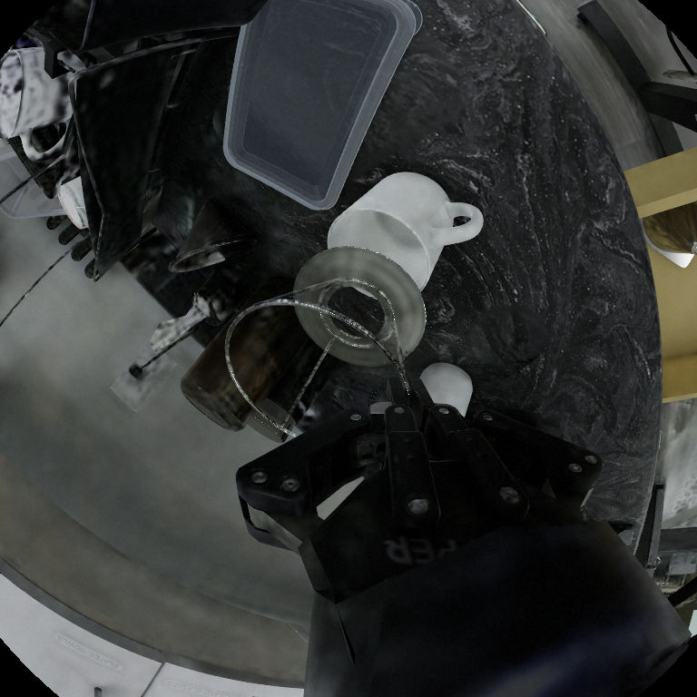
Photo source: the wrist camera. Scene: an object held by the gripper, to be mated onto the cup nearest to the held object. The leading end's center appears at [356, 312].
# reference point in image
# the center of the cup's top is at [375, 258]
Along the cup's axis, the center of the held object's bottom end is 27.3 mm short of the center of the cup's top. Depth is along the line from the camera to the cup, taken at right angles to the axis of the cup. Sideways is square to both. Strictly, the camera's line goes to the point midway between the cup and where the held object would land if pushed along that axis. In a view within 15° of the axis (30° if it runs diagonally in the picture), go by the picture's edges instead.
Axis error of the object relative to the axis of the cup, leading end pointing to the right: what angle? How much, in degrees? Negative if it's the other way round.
-1

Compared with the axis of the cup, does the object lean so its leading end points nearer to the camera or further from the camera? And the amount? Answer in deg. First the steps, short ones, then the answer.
If it were straight, the object would be seen about 53° from end-on
It's seen about 37° from end-on
Its rear end leans 53 - 37 = 16° nearer to the camera, so its leading end points further from the camera
Answer: further, 16°

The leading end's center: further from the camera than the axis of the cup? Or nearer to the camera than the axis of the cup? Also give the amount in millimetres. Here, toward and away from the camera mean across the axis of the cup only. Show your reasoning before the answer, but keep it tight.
Leading end at [356, 312], cup at [375, 258]
Gap along the axis ≈ 27.3 mm
Pushed straight on, it lands at [371, 289]
Its miss has a component of 26.9 px further from the camera
Scale that way ≈ 0.96 px/mm
Offset = 26.9 / 0.96 = 28.0 mm
Answer: further, 28.0 mm
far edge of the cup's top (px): [355, 289]
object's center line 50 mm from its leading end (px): [329, 356]
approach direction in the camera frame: [0.46, -0.73, 0.52]
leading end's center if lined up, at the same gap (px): [358, 282]
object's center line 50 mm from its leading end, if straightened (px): [320, 365]
